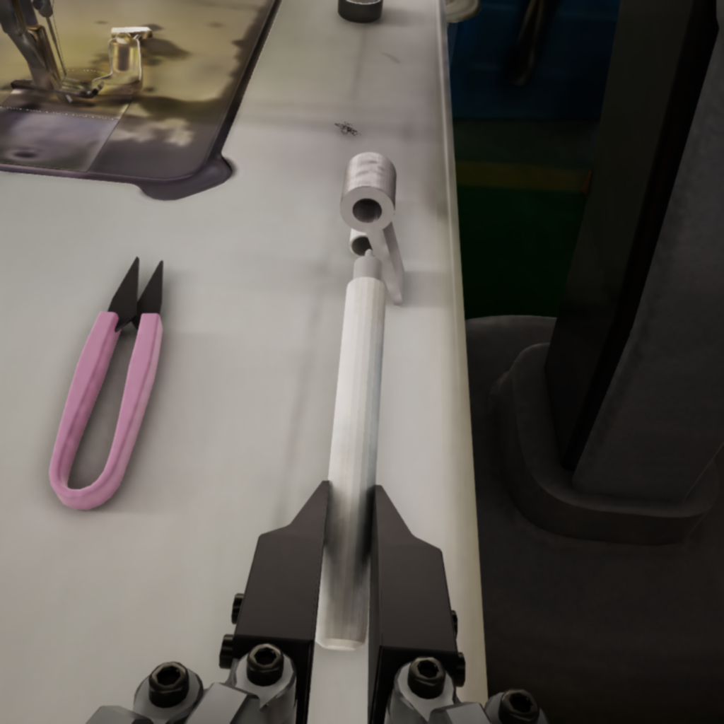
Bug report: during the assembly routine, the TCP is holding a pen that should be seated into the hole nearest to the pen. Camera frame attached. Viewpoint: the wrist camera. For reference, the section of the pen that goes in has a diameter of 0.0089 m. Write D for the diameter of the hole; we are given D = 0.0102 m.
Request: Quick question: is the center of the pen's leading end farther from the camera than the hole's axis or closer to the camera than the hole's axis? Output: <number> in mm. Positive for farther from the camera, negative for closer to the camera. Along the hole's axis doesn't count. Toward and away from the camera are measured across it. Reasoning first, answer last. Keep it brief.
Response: Leading end at (369, 250), hole at (367, 210)
Gap along the axis ≈ 23.6 mm
Pushed straight in, it lands at (373, 206)
Its miss has a component of 5.1 px closer to the camera
Scale that way ≈ 2.42 px/mm
Offset = 5.1 / 2.42 = 2.1 mm
Answer: -2.1
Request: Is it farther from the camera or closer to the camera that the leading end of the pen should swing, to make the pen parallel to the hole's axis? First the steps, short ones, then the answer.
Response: Leading end at (369, 250)
50 mm back along its center line: (359, 386)
If it were straight, that would be at (359, 370)
The difference has a component of 17.3 px farther from the camera
At about 2.3 px/mm, that's 17.3 / 2.3 = 7.5 mm
Its tail end leans asin(7.5 / 50) = 9° that way, so its leading end points closer to the camera
Answer: Farther
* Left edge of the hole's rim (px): (352, 209)
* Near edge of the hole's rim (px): (368, 198)
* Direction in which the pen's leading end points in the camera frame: [0.06, -0.85, 0.52]
